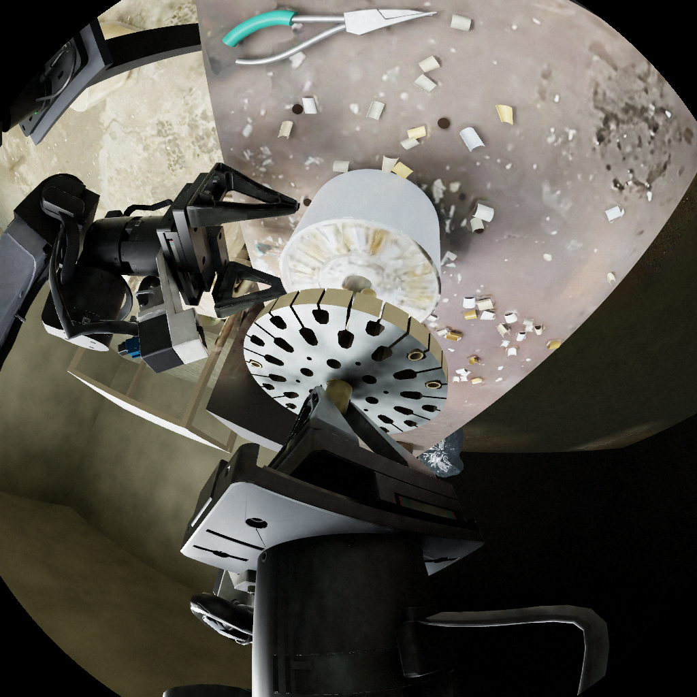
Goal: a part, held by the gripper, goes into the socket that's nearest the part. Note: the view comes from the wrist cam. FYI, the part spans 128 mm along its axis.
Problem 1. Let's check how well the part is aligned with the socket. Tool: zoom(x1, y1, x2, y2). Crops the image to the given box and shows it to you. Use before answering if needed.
zoom(320, 260, 430, 370)
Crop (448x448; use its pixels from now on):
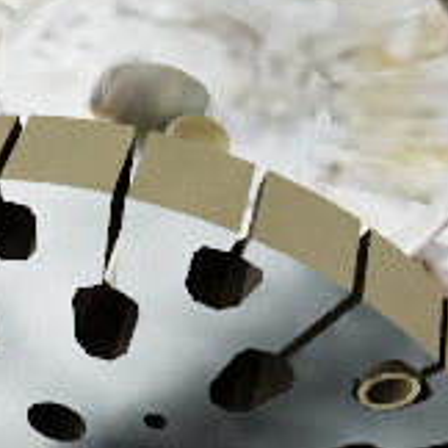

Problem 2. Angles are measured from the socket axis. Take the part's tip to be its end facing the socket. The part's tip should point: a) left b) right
a

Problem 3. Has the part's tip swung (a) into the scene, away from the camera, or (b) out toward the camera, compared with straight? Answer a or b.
a

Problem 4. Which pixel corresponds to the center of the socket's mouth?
(154, 109)

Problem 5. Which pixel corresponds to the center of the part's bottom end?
(198, 140)

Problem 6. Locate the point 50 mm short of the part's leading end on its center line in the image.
(142, 320)

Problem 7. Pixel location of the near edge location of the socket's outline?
(163, 65)

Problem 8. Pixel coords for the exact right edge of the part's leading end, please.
(230, 149)

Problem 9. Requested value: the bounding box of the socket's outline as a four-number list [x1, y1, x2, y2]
[91, 63, 216, 152]

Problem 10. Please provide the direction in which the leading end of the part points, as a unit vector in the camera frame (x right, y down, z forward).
[0.24, -0.73, 0.64]

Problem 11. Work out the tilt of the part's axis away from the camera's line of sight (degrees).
39°

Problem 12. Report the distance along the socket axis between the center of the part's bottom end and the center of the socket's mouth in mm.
3.6 mm

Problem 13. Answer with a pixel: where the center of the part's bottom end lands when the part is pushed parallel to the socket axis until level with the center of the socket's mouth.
(201, 127)

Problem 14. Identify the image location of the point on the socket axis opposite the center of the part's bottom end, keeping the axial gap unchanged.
(150, 122)
